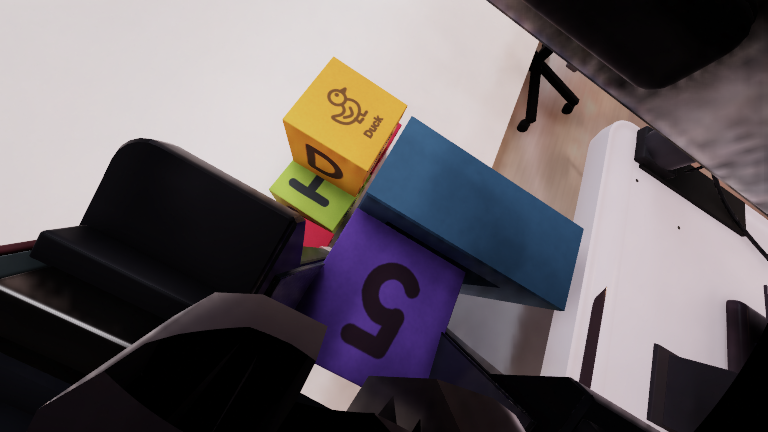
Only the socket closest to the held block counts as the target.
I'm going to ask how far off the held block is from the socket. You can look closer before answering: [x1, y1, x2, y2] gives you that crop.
[290, 70, 620, 400]
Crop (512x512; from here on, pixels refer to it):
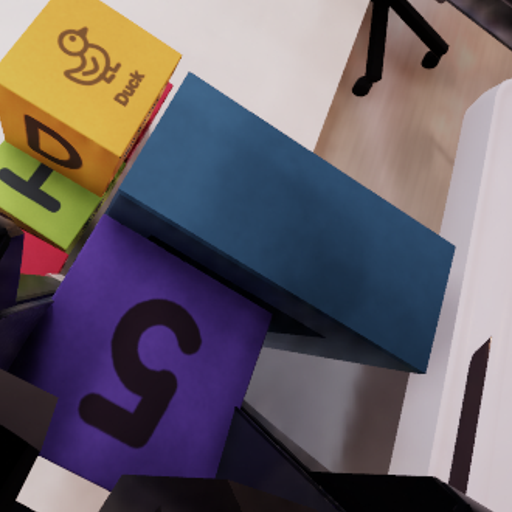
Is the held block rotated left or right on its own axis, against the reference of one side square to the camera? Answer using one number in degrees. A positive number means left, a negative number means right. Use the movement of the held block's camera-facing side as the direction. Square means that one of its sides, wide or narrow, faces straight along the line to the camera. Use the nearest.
-12
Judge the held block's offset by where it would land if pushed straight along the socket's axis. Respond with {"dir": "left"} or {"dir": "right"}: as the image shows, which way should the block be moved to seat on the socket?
{"dir": "right"}
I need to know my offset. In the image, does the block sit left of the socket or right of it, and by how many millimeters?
Left of it, 13 mm
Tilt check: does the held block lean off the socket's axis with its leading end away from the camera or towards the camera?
away
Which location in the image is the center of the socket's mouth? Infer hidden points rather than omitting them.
[201, 292]
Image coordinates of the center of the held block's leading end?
[159, 279]
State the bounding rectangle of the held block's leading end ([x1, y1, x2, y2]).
[80, 212, 274, 321]
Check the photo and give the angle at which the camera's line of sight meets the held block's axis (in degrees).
74
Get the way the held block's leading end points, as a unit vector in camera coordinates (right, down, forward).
[0.44, -0.81, 0.38]
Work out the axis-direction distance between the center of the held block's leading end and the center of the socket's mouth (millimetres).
2
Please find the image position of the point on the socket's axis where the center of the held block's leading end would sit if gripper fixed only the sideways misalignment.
[198, 299]
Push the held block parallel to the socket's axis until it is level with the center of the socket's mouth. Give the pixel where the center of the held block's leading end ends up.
[163, 272]
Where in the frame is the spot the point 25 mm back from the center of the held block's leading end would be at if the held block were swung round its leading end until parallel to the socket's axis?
[121, 355]
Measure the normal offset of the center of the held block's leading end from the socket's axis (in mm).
13
